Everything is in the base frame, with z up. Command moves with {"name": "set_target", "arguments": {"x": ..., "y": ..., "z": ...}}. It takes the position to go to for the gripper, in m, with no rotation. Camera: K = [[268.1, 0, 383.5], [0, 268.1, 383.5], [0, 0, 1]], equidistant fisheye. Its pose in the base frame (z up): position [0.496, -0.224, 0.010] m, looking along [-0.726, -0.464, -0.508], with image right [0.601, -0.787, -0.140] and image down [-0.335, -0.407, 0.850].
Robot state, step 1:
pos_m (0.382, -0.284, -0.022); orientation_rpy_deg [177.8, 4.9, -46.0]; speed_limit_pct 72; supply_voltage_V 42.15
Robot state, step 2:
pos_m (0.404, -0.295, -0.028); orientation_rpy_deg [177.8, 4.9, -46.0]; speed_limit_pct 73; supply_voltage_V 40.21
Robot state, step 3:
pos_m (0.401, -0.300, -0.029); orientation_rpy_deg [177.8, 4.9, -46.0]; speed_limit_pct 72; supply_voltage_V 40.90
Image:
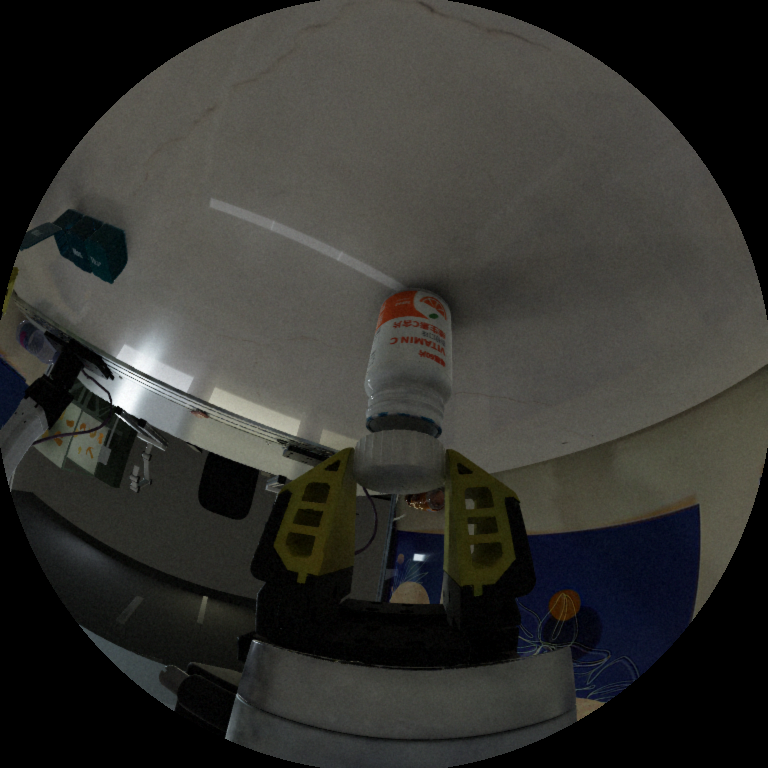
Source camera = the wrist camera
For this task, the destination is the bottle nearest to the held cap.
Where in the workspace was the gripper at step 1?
(0.382, -0.284, -0.022)
